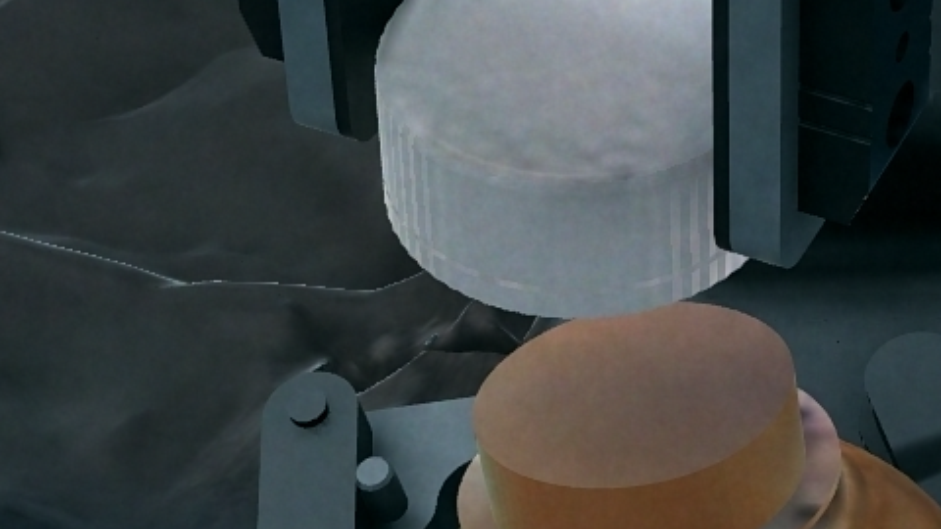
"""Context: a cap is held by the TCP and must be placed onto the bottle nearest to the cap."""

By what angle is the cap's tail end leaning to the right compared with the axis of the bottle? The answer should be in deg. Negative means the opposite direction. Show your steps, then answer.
Lower end at (585, 184)
10 mm back along its center line: (581, 105)
If it were straight, that would be at (567, 95)
The difference has a component of 11.9 px to the right
At about 10.54 px/mm, that's 11.9 / 10.54 = 1.1 mm
Its tail end leans asin(1.1 / 10) = 6° that way, so its lower end points to the left
Final answer: 6

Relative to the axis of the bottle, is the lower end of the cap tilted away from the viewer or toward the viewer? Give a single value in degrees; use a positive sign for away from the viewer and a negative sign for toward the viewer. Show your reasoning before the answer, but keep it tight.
If it were straight, the cap would be seen about 59° from end-on
It's seen about 49° from end-on
Its tail end leans 59 - 49 = 10° toward the viewer, so its lower end points away from the viewer
Final answer: 10

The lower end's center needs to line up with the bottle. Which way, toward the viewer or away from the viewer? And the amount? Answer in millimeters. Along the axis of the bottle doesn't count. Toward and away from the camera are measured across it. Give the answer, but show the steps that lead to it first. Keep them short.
Lower end at (585, 184), bottle at (633, 391)
Gap along the axis ≈ 23.0 mm
Pushed straight on, it lands at (623, 380)
Its miss has a component of 13.2 px away from the viewer
Scale that way ≈ 5.59 px/mm
Offset = 13.2 / 5.59 = 2.4 mm
Final answer: 2.4 mm toward
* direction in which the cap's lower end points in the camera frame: [0.07, 0.74, 0.67]
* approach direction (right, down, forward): [0.19, 0.83, 0.52]
